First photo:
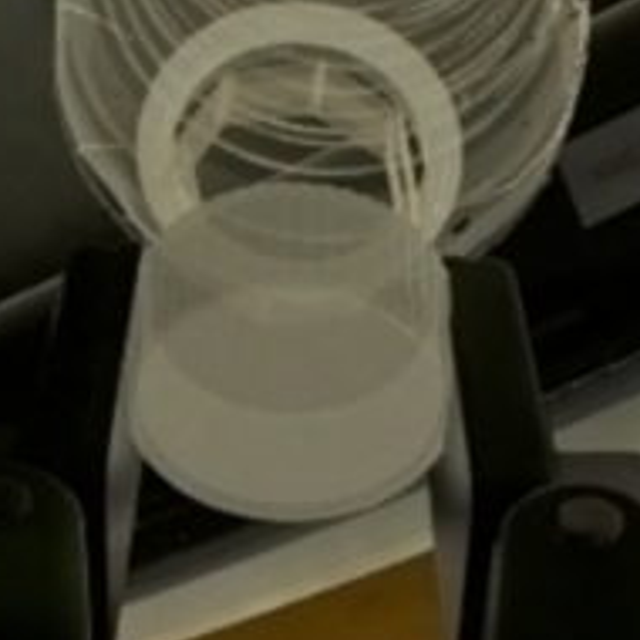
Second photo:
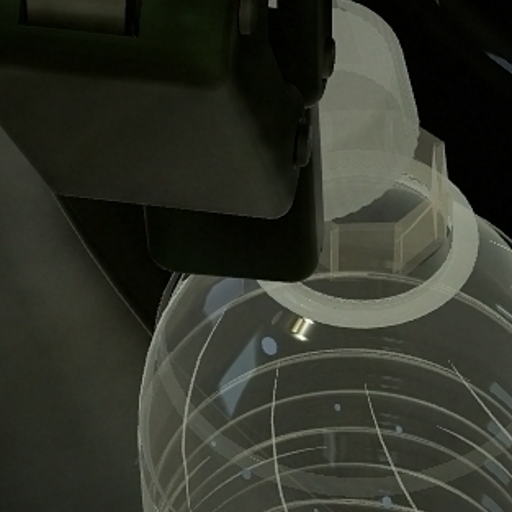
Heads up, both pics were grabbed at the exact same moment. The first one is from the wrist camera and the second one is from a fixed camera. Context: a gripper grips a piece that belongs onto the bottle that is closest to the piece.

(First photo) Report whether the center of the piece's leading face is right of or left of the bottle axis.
Right

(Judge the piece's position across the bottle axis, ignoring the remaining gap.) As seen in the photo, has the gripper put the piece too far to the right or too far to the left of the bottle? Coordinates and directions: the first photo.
It has put it too far to the right.

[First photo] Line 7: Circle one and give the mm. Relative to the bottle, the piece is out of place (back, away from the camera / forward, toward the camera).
Back, away from the camera, 7 mm

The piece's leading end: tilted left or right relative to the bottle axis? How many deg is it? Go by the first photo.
5° left

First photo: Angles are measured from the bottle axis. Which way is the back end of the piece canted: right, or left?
It's canted right.

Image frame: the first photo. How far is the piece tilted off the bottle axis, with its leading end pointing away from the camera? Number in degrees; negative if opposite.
-9

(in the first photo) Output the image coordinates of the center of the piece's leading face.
(291, 310)

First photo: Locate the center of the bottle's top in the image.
(287, 216)

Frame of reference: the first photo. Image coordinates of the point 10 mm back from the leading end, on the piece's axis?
(291, 384)

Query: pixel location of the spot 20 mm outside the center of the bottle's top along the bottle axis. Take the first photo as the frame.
(267, 327)

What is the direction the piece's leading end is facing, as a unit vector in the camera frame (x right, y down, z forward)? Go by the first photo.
[0.01, -0.43, 0.90]

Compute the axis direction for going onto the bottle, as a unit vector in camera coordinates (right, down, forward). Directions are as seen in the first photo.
[0.08, -0.27, 0.96]

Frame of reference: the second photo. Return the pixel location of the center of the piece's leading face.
(309, 140)

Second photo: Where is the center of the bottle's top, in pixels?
(363, 168)

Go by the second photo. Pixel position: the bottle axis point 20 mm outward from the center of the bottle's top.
(366, 58)

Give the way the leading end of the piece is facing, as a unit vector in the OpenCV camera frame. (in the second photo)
[0.15, 0.64, 0.75]

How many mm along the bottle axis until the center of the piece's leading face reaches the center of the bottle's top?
5 mm

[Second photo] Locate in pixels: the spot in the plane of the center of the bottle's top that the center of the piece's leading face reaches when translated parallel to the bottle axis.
(309, 167)

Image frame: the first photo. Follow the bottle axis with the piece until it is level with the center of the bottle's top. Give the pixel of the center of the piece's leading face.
(295, 283)
